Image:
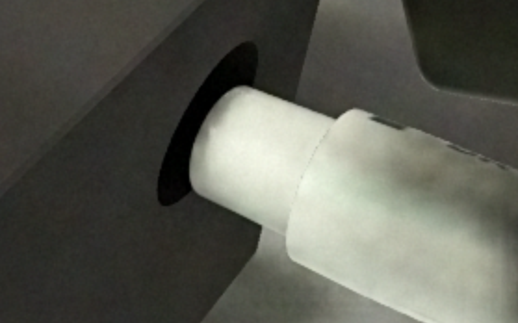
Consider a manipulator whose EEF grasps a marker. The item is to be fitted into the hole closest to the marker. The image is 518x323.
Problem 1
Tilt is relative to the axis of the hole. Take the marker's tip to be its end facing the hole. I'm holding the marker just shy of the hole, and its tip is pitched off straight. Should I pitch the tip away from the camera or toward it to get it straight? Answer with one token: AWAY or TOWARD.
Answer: TOWARD

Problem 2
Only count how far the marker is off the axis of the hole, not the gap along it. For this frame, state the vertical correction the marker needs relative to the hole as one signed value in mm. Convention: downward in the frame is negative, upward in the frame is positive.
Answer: +1 mm

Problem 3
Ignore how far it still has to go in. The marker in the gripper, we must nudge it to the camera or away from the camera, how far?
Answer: To the camera, 1 mm.

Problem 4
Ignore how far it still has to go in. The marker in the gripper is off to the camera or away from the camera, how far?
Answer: Away from the camera, 1 mm.

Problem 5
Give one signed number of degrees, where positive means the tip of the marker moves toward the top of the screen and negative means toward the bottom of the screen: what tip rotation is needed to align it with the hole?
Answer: 5

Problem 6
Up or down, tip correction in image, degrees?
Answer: Up 5°
